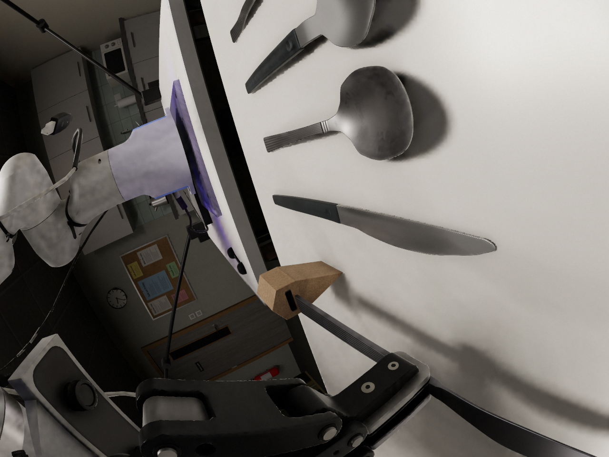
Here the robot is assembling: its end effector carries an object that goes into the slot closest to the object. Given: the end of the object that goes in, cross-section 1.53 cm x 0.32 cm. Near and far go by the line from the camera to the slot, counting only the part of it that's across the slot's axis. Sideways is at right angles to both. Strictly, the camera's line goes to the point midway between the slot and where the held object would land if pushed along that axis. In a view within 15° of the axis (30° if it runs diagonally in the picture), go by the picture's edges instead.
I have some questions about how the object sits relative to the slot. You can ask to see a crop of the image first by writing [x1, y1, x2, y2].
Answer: [240, 250, 340, 350]
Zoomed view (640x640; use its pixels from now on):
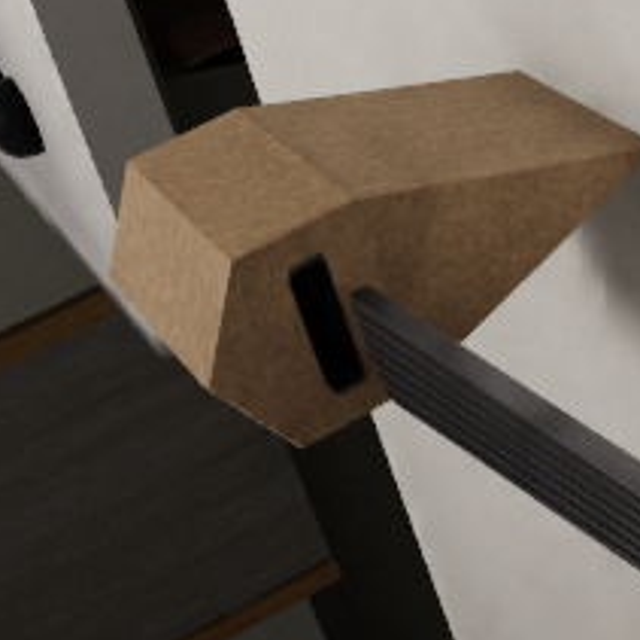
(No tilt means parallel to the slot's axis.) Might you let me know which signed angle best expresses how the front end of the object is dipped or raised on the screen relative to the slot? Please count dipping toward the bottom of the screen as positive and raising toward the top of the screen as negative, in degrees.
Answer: +4.2°
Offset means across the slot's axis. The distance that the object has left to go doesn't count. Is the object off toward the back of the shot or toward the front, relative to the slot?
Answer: Toward the back
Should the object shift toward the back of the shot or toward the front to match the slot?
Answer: Toward the front
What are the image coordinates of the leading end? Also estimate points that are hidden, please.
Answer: (374, 341)
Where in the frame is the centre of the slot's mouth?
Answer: (327, 327)
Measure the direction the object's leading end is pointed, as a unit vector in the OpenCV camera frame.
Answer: [-0.51, -0.13, 0.85]
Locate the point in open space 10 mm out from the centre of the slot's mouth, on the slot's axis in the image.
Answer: (366, 363)
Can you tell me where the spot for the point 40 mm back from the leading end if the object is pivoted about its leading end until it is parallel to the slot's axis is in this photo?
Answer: (562, 504)
